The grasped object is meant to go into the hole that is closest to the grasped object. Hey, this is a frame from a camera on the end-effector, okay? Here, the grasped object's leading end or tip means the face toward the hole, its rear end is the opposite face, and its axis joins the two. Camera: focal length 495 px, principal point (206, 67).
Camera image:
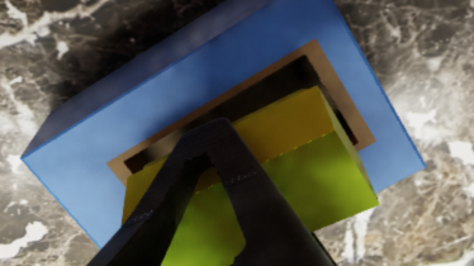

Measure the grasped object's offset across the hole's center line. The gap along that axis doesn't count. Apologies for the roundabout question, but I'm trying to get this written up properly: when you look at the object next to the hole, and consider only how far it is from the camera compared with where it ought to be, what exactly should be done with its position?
Move it farther from the camera
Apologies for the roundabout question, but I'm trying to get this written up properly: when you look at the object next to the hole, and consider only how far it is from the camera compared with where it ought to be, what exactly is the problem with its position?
It's too close to the camera
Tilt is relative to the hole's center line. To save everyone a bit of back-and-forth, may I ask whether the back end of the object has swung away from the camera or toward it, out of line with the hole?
Away
